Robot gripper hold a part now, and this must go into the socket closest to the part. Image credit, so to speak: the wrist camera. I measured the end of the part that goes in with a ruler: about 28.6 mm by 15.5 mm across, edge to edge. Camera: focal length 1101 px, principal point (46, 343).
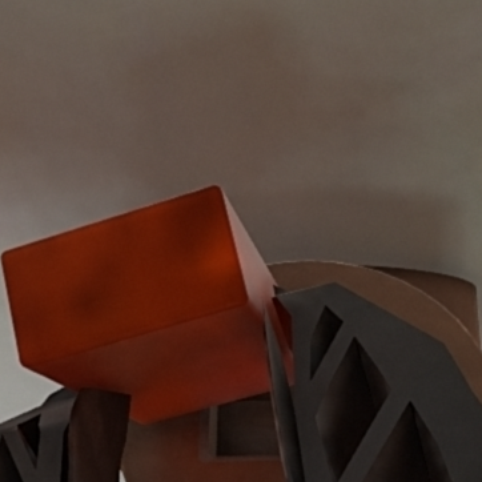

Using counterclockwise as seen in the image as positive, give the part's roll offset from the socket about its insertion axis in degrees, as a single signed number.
12.0
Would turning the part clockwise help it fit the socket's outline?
Yes.
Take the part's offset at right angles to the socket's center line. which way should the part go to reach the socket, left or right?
right
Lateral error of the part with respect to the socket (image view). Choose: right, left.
Left
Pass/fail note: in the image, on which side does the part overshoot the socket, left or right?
Left
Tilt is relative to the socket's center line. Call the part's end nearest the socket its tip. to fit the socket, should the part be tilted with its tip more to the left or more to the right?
left
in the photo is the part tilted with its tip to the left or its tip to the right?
right
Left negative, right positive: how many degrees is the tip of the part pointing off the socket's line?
7.1°
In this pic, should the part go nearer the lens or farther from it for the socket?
Nearer
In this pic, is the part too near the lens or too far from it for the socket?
Too far
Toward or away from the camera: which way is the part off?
Away from the camera
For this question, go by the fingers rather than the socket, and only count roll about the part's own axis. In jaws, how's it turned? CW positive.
-2.6°
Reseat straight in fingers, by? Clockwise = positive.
+2.6°
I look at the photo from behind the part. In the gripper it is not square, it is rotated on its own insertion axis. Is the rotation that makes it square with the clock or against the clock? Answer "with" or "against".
with
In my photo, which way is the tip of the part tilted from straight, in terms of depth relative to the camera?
Away from the camera
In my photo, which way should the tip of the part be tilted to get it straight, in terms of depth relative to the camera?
Toward the camera
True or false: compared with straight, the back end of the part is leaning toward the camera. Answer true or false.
true
